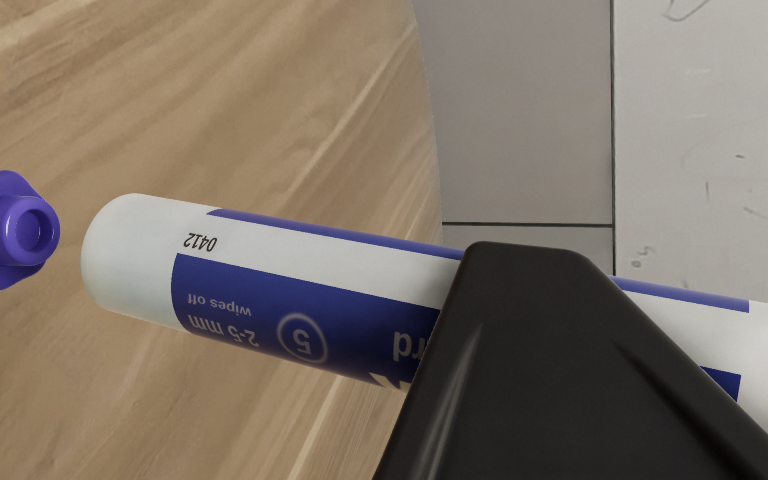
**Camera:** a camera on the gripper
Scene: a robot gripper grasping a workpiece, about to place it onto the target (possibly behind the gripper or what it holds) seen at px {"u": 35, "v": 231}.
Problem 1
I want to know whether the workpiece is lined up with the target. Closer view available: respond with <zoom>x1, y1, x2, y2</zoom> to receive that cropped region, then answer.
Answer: <zoom>0, 0, 460, 460</zoom>
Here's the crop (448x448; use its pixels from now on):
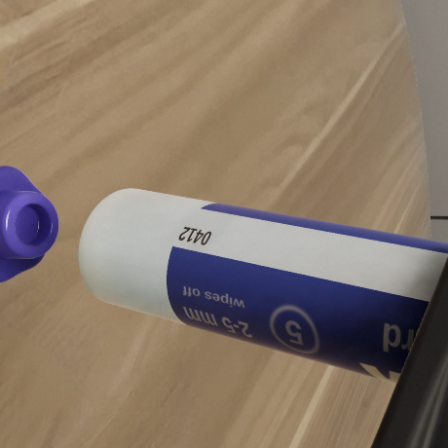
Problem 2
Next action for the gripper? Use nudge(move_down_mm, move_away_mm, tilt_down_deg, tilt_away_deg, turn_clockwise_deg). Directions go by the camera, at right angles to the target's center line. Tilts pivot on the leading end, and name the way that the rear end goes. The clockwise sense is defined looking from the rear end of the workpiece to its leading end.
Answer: nudge(-2.8, 0.3, -8, 4, 0)
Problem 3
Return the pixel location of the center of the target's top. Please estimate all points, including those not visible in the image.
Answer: (34, 225)
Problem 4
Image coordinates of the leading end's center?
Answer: (125, 246)
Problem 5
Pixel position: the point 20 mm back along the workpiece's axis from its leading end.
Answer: (232, 270)
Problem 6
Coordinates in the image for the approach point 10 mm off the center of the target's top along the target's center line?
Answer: (82, 226)
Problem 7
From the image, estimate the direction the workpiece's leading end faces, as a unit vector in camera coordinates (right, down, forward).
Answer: [-0.89, -0.16, 0.42]
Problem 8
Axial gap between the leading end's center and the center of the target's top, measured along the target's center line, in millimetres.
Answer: 18.8 mm
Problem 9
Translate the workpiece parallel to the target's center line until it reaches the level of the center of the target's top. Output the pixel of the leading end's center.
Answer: (32, 242)
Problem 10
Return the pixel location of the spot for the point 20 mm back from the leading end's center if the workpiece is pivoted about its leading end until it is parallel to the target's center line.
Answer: (239, 250)
